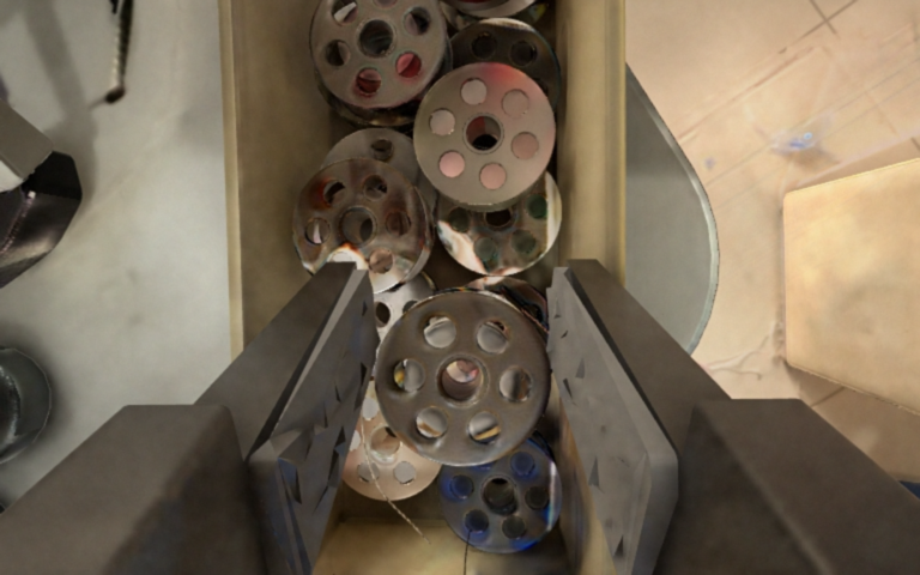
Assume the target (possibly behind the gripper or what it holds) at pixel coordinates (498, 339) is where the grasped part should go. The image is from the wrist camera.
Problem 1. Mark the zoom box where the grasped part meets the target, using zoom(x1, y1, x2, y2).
zoom(330, 180, 630, 480)
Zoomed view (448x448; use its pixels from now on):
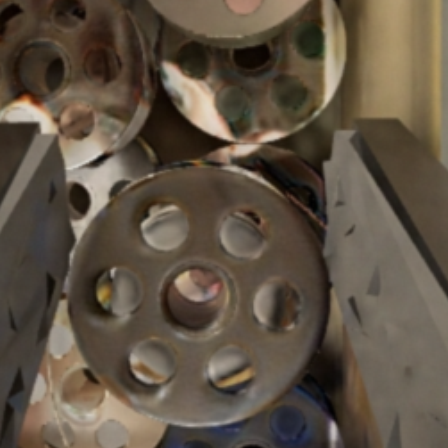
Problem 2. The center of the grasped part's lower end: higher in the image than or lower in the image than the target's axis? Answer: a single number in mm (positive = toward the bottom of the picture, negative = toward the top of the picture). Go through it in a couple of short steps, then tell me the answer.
Leading end at (199, 274), target at (251, 237)
Gap along the axis ≈ 18.3 mm
Pushed straight on, it lands at (209, 250)
Its miss has a component of 13.6 px toward the bottom of the picture
Scale that way ≈ 7.16 px/mm
Offset = 13.6 / 7.16 = 1.9 mm
=> 1.9
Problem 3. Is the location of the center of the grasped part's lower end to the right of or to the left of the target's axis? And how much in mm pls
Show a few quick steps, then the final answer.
Leading end at (199, 274), target at (251, 237)
Gap along the axis ≈ 18.3 mm
Pushed straight on, it lands at (209, 250)
Its miss has a component of 41.9 px to the left
Scale that way ≈ 7.19 px/mm
Offset = 41.9 / 7.19 = 5.8 mm
=> 5.8 mm left
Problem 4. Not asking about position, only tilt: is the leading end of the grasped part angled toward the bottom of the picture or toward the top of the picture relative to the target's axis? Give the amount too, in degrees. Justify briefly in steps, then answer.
Leading end at (199, 274)
10 mm back along its center line: (198, 296)
If it were straight, that would be at (192, 293)
The difference has a component of 3.6 px toward the bottom of the picture
At about 9.95 px/mm, that's 3.6 / 9.95 = 0.4 mm
Its rear end leans asin(0.4 / 10) = 2° that way, so its leading end points toward the top of the picture
=> 2 degrees up
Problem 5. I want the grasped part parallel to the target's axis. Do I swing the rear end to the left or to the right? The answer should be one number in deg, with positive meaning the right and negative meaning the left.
-4
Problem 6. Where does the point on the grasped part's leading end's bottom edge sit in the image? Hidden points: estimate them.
(199, 387)
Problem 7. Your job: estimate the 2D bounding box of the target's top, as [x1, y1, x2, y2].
[158, 143, 347, 330]
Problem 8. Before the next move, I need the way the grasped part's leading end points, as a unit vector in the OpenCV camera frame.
[0.02, -0.06, 1.00]
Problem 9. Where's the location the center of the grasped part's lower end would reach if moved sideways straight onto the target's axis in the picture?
(250, 259)
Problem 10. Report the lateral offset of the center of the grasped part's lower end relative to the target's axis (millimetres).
6.1
